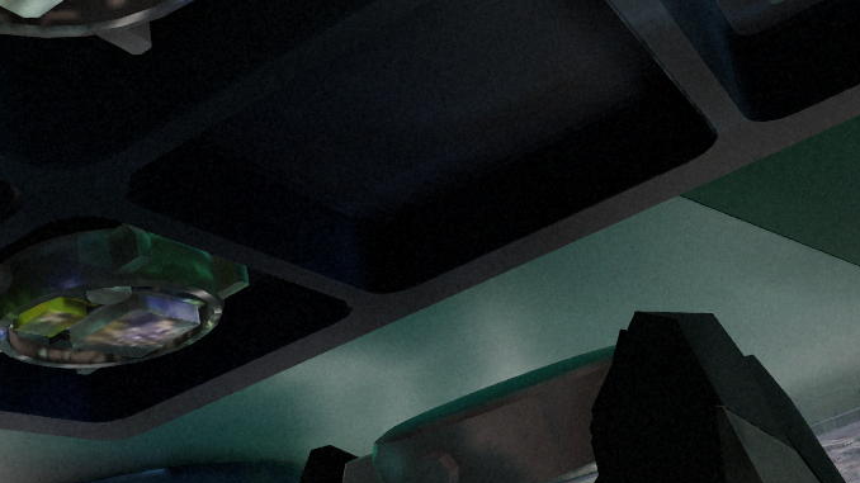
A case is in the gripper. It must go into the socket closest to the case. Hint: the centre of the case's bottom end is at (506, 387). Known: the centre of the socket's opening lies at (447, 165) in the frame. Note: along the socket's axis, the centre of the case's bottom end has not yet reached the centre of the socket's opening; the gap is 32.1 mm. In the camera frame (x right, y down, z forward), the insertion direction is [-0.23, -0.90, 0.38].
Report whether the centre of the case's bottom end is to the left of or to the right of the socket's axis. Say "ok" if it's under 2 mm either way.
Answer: ok
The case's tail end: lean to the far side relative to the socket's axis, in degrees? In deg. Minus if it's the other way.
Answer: +19
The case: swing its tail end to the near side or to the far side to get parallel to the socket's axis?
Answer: Near side
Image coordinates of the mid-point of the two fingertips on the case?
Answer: (537, 411)
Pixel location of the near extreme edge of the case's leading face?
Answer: (514, 395)
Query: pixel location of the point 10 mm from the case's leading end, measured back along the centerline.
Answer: (534, 463)
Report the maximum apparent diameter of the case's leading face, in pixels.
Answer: 292 px
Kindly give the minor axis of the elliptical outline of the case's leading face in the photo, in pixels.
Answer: 19 px
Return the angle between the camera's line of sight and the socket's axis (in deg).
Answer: 62°
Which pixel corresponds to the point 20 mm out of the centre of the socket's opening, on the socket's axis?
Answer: (483, 299)
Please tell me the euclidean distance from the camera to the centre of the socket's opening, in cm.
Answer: 14.2 cm
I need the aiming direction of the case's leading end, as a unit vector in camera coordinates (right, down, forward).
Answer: [-0.34, -0.94, 0.06]
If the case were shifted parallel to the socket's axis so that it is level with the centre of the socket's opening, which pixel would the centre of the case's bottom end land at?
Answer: (446, 164)
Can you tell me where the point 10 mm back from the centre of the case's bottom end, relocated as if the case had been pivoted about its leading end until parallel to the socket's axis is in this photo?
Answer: (527, 465)
